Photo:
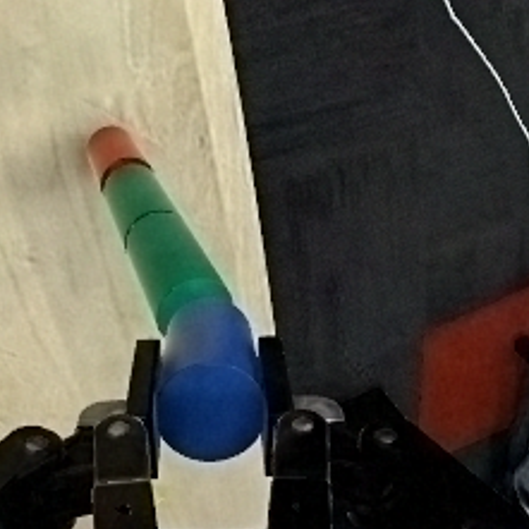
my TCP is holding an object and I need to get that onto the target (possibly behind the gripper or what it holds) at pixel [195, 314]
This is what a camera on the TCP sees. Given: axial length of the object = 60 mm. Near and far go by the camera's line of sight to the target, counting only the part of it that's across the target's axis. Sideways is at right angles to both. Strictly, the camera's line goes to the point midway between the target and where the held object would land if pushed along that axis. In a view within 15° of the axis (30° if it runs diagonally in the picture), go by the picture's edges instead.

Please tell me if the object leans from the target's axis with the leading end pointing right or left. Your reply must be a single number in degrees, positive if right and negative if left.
9

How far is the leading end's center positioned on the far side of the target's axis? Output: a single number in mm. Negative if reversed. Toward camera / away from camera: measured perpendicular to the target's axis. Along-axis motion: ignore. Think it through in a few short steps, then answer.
Leading end at (209, 337), target at (195, 314)
Gap along the axis ≈ 15.3 mm
Pushed straight on, it lands at (196, 314)
Its miss has a component of 0.8 px farther from the camera
Scale that way ≈ 2.2 px/mm
Offset = 0.8 / 2.2 = 0.4 mm
Answer: 0.4

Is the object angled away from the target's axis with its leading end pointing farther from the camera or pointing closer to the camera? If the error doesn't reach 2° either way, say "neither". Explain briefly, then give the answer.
Leading end at (209, 337)
50 mm back along its center line: (210, 399)
If it were straight, that would be at (259, 433)
The difference has a component of 43.4 px closer to the camera
At about 2.44 px/mm, that's 43.4 / 2.44 = 17.8 mm
Its back end leans asin(17.8 / 50) = 21° that way, so its leading end points farther from the camera
Answer: farther
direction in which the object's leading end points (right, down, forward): [0.06, -0.11, 0.99]
